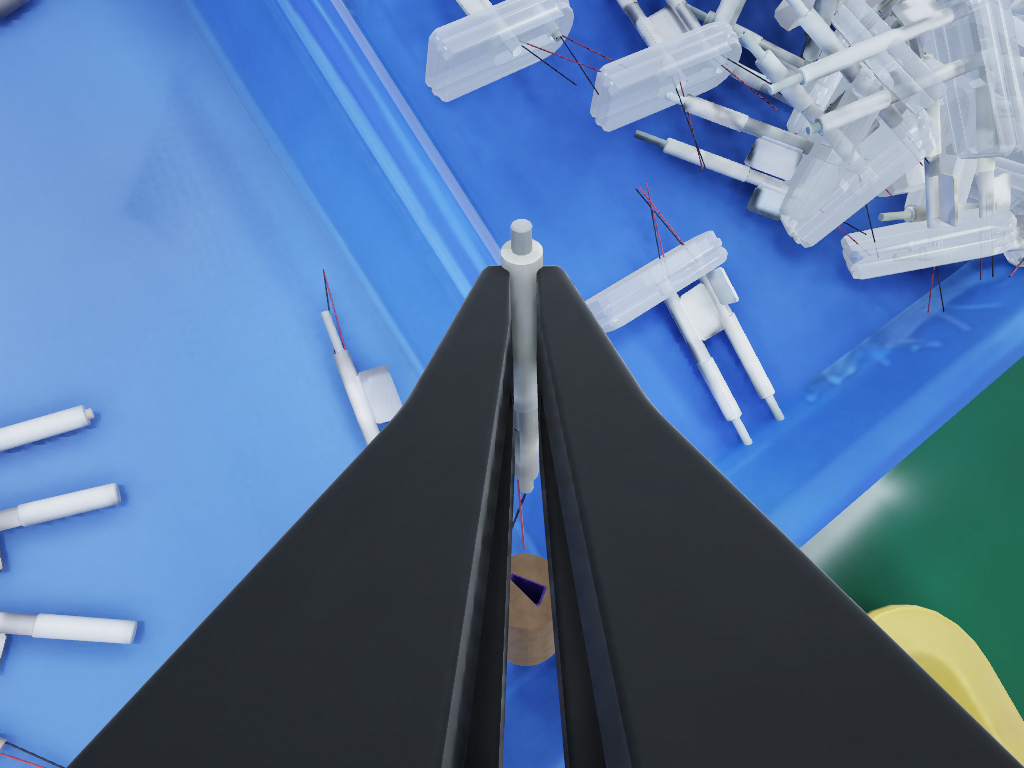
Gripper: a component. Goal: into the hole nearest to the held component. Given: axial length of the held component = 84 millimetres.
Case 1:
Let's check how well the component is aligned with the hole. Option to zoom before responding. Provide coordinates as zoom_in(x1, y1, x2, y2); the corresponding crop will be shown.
zoom_in(420, 470, 580, 630)
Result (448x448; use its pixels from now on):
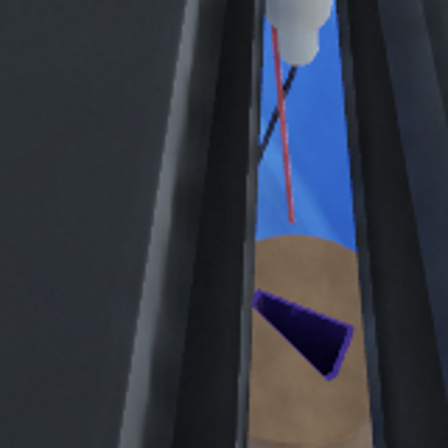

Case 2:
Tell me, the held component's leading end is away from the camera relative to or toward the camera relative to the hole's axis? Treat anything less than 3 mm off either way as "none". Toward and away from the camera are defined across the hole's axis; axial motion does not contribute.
away

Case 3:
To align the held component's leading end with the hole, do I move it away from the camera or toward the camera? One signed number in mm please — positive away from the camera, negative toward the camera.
-8
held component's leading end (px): (266, 212)
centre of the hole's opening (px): (294, 335)
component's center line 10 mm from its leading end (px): (263, 146)
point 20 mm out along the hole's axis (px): (289, 202)
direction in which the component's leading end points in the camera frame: [0.03, 0.64, 0.77]
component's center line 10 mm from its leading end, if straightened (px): (263, 144)
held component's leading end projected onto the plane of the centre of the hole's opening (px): (267, 230)
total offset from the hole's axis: 8 mm
